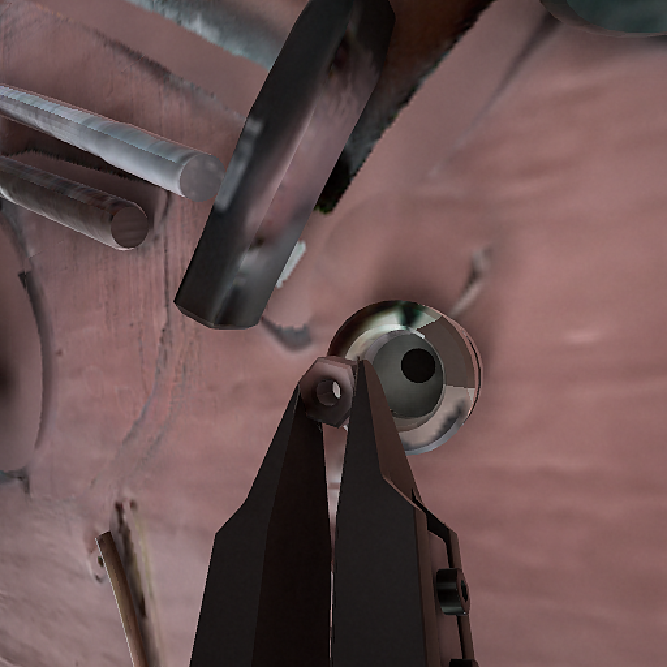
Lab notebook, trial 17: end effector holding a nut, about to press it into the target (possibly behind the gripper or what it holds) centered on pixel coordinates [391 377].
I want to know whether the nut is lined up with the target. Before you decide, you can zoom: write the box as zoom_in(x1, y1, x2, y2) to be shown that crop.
zoom_in(220, 210, 540, 530)
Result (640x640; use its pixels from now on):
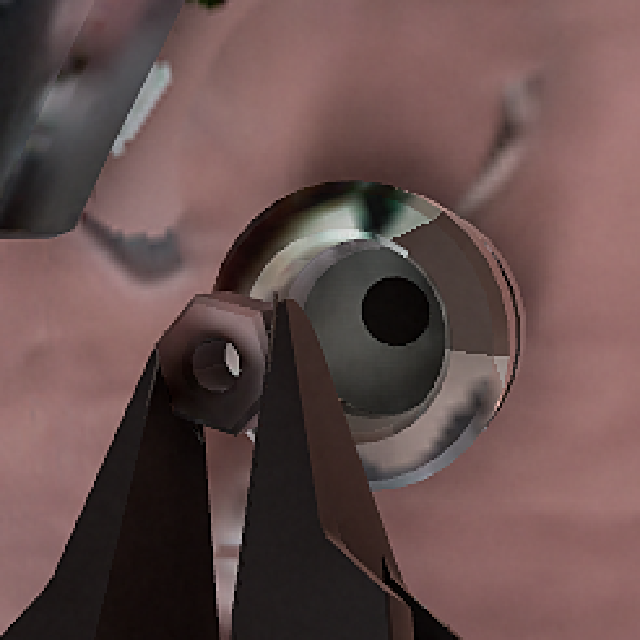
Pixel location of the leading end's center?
(250, 355)
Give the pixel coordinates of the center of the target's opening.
(342, 335)
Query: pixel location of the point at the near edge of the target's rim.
(443, 304)
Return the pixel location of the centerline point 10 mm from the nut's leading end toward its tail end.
(212, 365)
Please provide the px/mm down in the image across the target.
8.4
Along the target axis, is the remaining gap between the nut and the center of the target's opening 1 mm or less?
No
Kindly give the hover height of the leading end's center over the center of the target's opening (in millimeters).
5.4
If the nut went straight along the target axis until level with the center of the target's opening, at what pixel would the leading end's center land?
(268, 349)
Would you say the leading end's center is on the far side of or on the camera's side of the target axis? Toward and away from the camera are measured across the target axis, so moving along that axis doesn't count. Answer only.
Far side
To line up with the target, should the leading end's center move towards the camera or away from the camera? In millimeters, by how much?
9.9 mm towards
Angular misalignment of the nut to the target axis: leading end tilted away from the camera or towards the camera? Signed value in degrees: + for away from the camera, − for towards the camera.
0.4
